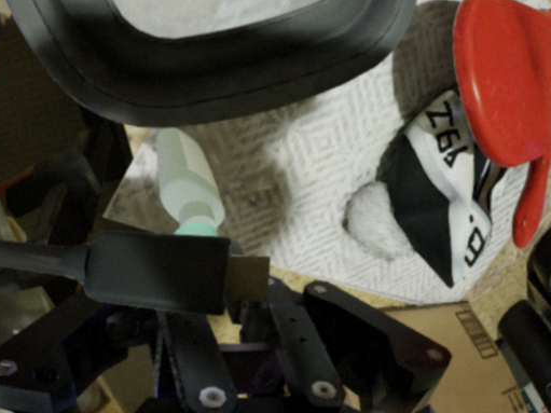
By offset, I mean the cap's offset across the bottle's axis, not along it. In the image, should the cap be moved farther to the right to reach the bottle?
Yes
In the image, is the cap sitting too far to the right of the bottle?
No
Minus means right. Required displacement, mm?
-2.6 mm
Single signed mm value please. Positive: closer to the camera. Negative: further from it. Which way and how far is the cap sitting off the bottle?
-2.0
